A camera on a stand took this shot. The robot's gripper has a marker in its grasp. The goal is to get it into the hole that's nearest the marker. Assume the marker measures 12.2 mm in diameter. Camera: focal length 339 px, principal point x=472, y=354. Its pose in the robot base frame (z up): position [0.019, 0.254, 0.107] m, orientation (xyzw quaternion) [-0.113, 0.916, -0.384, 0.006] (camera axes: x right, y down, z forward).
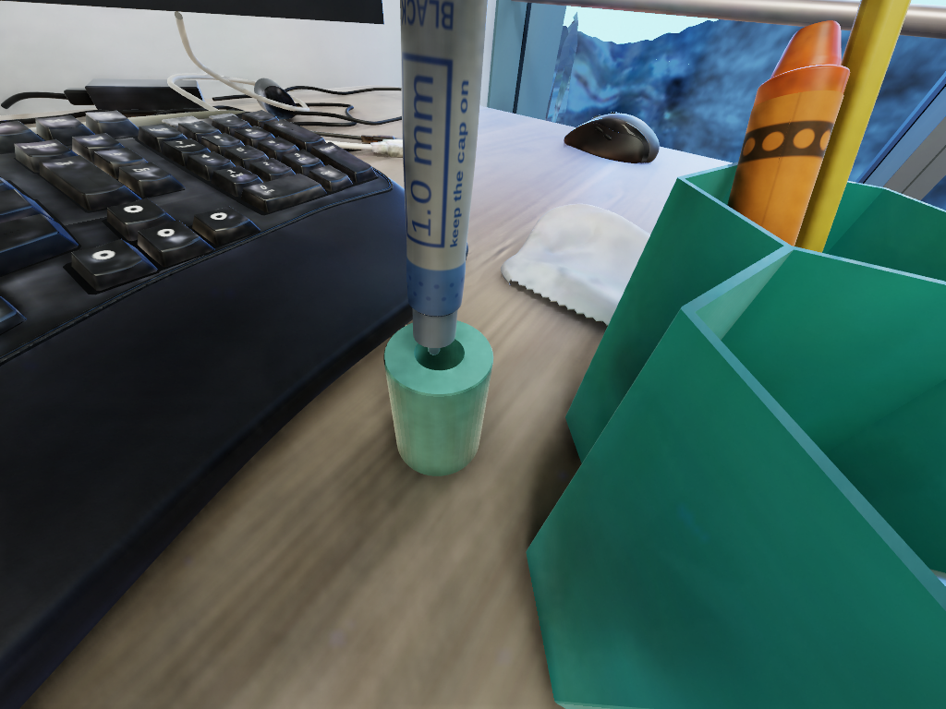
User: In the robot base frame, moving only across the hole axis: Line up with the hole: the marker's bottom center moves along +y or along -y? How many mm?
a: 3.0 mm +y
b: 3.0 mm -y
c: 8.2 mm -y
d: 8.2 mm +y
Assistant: b
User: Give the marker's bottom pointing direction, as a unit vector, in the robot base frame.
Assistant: [0.02, 0.05, -1.00]
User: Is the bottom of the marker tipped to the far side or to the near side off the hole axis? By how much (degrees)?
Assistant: near side, 2 degrees
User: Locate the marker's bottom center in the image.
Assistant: x=433, y=353
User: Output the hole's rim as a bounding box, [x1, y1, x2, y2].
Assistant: [414, 335, 464, 370]
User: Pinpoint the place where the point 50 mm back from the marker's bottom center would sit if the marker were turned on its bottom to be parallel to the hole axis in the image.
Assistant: x=432, y=122
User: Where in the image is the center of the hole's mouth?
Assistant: x=439, y=351
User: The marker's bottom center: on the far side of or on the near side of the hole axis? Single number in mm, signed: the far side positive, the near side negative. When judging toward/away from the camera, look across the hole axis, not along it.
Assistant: -2.7
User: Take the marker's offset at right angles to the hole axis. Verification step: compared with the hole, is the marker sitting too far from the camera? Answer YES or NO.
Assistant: NO
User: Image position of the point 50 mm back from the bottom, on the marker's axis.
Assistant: x=441, y=120
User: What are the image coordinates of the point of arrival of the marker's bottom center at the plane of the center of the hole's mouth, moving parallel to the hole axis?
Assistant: x=433, y=359
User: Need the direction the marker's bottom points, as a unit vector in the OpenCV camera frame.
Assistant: [-0.10, 0.73, 0.67]
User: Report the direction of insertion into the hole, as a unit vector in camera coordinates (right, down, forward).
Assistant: [-0.08, 0.71, 0.70]
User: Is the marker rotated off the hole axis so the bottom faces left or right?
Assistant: left
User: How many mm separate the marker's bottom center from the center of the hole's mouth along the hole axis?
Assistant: 2.0 mm
